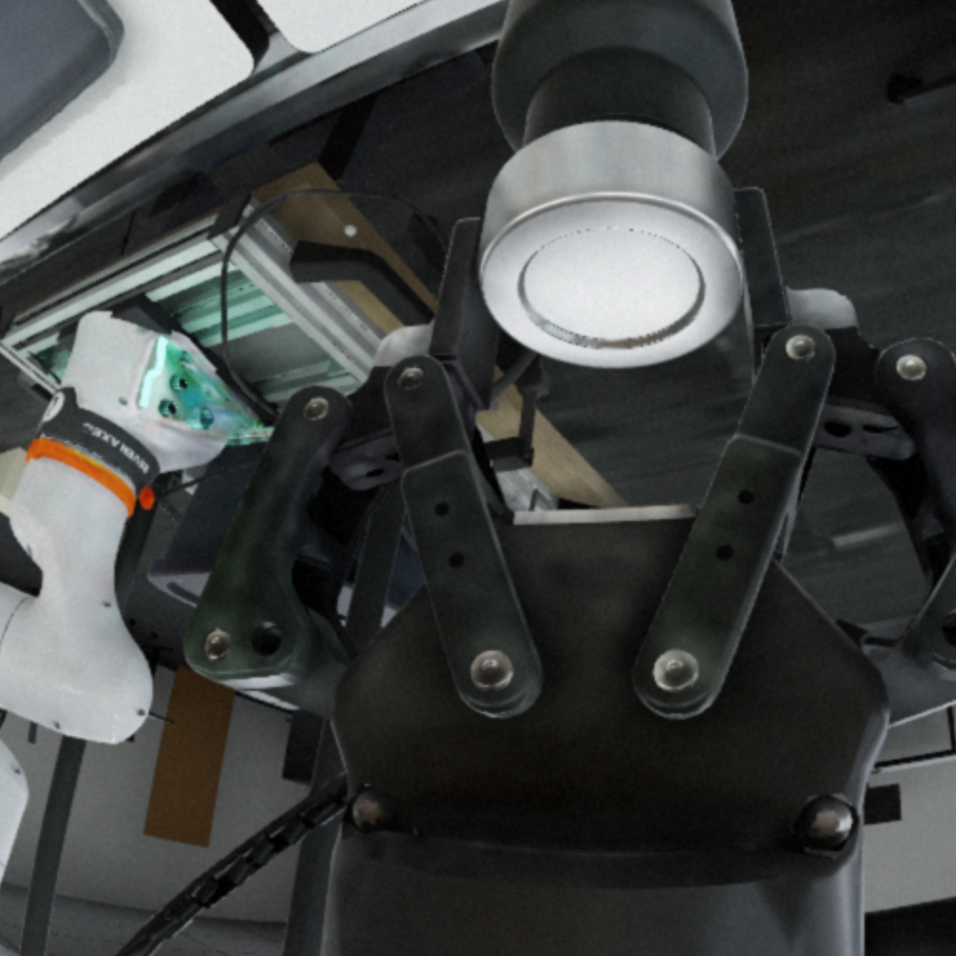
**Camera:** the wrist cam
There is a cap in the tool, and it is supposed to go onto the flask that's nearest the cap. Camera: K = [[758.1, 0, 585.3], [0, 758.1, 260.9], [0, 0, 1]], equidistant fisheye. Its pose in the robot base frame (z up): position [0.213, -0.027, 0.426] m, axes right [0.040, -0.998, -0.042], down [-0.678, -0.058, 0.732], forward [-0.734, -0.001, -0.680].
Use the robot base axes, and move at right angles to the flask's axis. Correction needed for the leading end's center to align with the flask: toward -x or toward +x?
-x

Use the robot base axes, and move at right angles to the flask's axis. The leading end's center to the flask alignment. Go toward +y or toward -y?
-y

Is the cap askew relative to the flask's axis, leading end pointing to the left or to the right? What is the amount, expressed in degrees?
0 degrees

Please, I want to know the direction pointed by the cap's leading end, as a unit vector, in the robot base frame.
[0.01, 0.01, -1.00]

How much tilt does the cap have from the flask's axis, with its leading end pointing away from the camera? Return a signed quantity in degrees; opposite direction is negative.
-1

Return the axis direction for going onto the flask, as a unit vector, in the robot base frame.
[0.00, 0.00, -1.00]

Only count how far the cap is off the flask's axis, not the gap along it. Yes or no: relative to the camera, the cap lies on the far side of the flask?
No

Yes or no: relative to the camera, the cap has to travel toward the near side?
No

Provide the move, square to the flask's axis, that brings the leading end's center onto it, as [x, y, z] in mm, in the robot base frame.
[-2.3, -1.2, 0.0]

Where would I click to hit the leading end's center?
[612, 219]

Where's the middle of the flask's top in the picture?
[618, 196]

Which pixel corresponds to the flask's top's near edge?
[619, 112]

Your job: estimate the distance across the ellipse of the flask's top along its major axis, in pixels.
204

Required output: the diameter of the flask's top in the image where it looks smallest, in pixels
152

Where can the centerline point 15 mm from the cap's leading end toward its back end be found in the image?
[612, 269]

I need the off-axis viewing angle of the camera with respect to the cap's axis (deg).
45

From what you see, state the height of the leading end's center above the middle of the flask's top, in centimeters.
1.0

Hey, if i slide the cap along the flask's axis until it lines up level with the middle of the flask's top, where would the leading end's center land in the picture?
[613, 188]
